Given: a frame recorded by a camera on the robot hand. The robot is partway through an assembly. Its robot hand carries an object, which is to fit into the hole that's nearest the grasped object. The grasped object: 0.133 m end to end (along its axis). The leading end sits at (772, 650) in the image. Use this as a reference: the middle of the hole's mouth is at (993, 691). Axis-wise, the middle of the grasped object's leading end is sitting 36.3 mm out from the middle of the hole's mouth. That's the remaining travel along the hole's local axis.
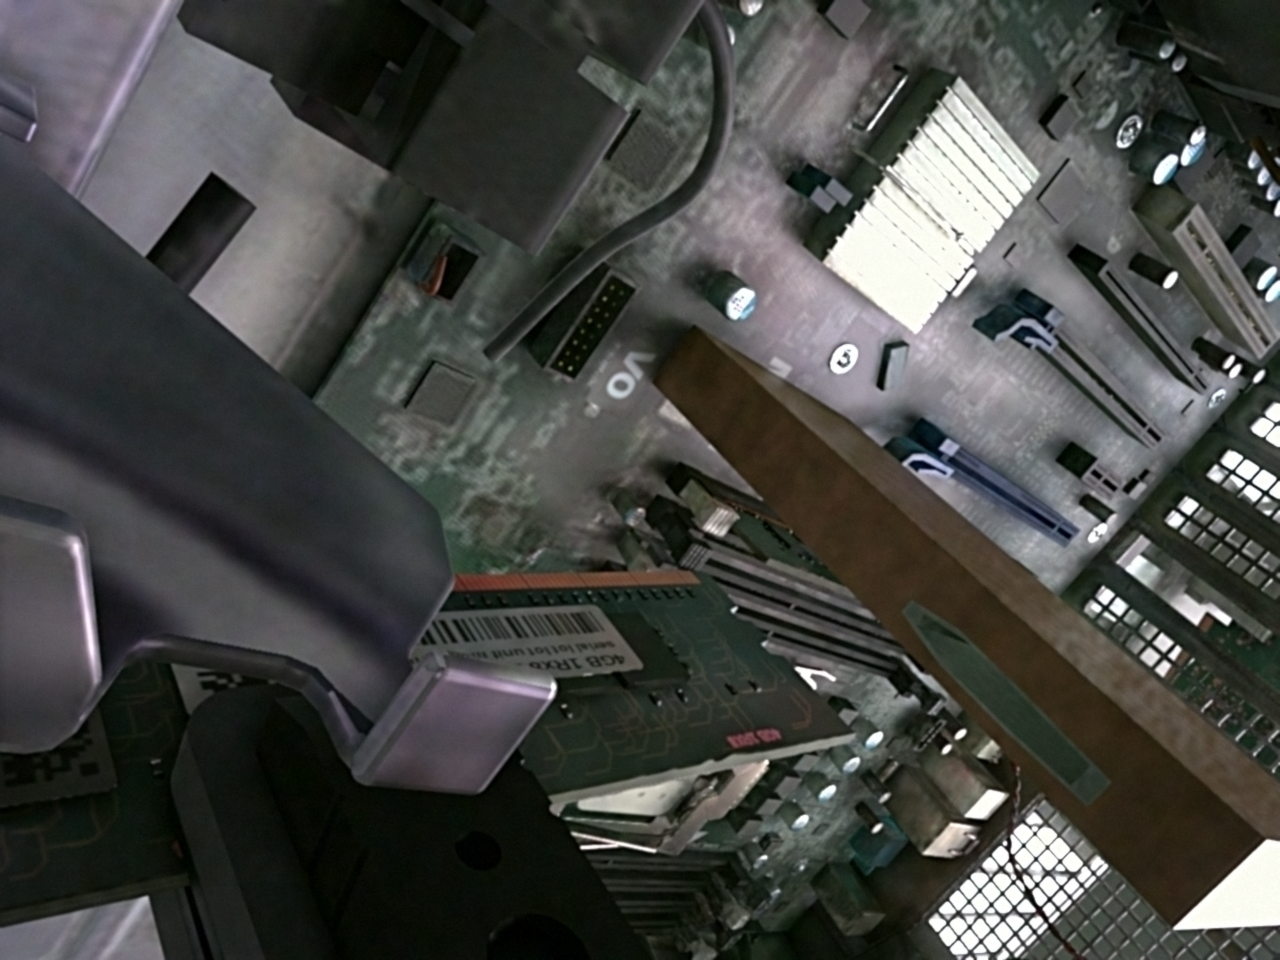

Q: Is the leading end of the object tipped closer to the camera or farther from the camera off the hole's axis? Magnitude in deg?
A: 1° closer

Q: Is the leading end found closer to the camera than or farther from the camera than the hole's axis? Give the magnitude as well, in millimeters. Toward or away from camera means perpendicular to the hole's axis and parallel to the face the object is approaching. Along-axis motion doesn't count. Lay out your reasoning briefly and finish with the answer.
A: Leading end at (772, 650), hole at (993, 691)
Gap along the axis ≈ 36.3 mm
Pushed straight in, it lands at (913, 691)
Its miss has a component of 77.6 px farther from the camera
Scale that way ≈ 6.39 px/mm
Offset = 77.6 / 6.39 = 12.1 mm
Answer: 12.1 mm farther

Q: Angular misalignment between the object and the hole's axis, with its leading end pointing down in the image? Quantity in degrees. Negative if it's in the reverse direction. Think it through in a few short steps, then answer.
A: Leading end at (772, 650)
50 mm back along its center line: (426, 687)
If it were straight, that would be at (457, 556)
The difference has a component of 135.2 px down in the image
At about 10.85 px/mm, that's 135.2 / 10.85 = 12.5 mm
Its back end leans asin(12.5 / 50) = 14° that way, so its leading end points up in the image
Answer: -14

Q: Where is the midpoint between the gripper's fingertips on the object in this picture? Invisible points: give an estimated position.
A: (326, 816)

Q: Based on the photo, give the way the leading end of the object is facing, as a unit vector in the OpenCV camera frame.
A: [0.74, 0.05, 0.67]
